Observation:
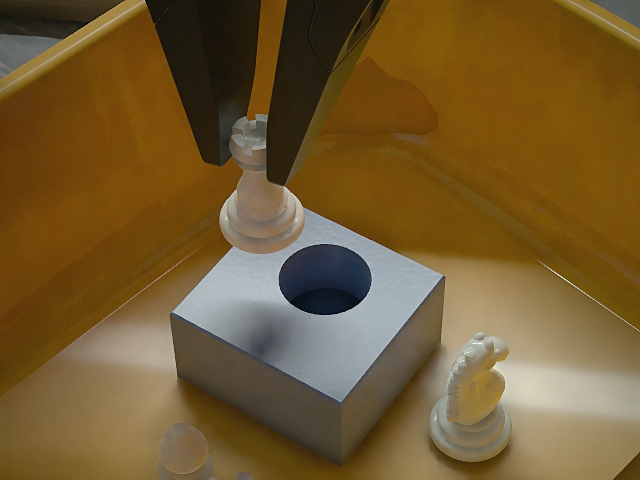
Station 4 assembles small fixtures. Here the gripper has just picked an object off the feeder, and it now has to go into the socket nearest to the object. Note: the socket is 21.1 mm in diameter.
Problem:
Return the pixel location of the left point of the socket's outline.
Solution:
[278, 280]

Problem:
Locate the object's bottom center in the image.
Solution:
[262, 224]

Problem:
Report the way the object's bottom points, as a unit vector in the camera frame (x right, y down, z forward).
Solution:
[0.02, 0.66, 0.75]

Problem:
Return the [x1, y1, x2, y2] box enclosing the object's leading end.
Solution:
[220, 193, 304, 256]

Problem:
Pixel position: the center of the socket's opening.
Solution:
[325, 278]

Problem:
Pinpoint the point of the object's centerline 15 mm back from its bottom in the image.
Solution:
[259, 176]

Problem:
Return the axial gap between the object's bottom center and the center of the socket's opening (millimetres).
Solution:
18.8

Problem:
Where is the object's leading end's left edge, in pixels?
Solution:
[220, 226]
